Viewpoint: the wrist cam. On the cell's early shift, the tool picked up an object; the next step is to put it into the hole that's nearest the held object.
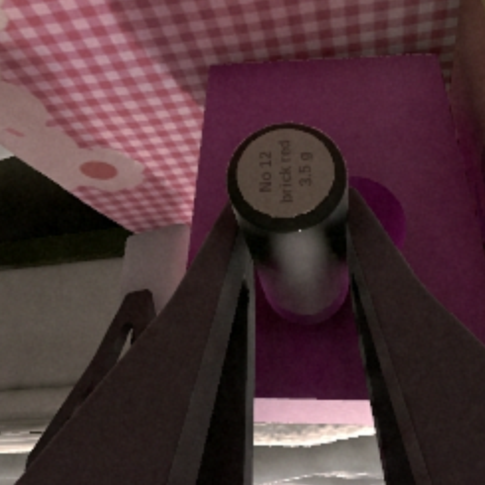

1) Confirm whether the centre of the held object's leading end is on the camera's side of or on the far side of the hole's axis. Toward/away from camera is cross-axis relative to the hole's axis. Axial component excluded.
camera's side

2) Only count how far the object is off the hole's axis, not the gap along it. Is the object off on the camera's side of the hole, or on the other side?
the camera's side

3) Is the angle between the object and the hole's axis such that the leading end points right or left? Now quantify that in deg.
right, 1°
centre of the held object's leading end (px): (305, 277)
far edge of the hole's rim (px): (353, 176)
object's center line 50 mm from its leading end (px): (286, 180)
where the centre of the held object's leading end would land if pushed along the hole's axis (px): (305, 280)
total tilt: 2°
